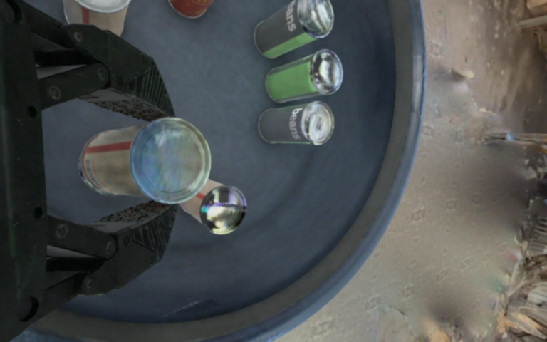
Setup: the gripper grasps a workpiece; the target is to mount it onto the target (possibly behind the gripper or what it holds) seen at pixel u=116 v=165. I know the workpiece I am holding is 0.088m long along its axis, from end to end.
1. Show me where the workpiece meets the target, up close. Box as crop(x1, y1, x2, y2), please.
crop(40, 100, 190, 250)
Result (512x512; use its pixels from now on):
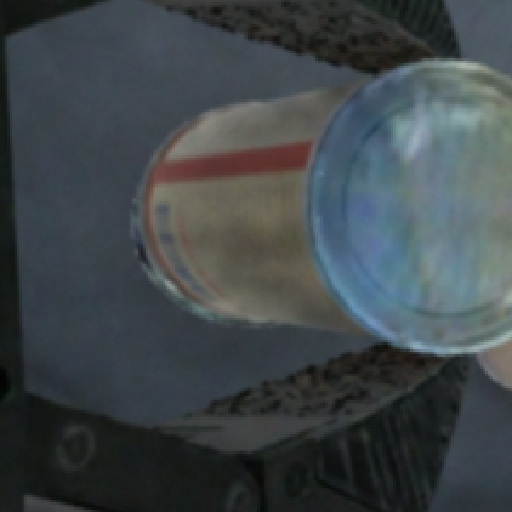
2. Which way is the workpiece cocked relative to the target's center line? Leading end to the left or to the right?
Left
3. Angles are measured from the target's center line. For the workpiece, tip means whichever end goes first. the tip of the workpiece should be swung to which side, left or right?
right
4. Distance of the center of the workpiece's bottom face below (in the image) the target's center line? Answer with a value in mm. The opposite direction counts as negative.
-3.3
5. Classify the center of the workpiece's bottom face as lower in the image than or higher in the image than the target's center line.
Higher
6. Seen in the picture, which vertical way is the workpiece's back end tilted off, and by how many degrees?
Up, 4°
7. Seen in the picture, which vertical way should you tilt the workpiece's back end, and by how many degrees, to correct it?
Down, 4°
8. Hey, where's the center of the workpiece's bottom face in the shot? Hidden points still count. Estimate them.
(265, 212)
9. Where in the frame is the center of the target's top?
(260, 223)
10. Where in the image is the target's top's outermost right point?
(374, 218)
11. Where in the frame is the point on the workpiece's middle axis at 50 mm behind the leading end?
(363, 210)
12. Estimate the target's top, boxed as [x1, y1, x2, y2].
[131, 117, 374, 326]
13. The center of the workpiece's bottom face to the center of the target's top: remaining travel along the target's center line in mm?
Unclear from nearly end-on: about 0 to 14 mm. A look from the side would settle it.
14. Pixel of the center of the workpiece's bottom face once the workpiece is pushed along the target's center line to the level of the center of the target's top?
(262, 209)
